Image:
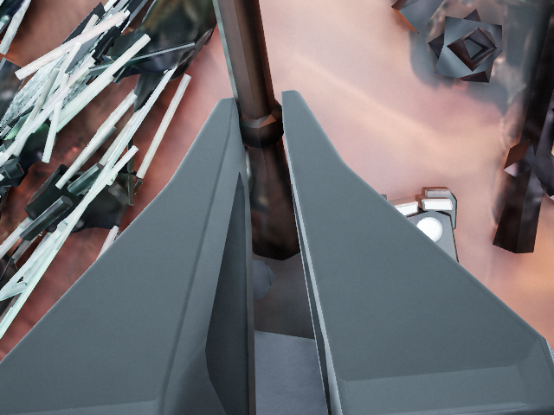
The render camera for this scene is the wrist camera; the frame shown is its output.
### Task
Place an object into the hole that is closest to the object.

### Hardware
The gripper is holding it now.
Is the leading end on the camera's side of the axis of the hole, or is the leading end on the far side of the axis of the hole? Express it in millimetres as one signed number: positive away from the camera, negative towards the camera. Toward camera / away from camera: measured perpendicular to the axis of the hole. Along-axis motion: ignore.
2.3

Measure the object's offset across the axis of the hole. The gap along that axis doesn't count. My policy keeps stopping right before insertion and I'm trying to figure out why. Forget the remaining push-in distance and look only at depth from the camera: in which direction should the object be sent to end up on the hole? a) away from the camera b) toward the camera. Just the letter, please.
b

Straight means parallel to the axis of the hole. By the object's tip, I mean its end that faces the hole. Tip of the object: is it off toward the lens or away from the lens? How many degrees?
Away from the lens, 16°

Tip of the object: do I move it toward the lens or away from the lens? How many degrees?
Toward the lens, 16°
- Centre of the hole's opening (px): (234, 282)
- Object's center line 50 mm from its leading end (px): (248, 69)
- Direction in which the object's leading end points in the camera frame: [0.13, 0.68, 0.72]
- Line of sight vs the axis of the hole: 54 degrees
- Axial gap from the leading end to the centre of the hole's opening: 7.2 mm
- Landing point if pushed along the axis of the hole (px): (286, 265)
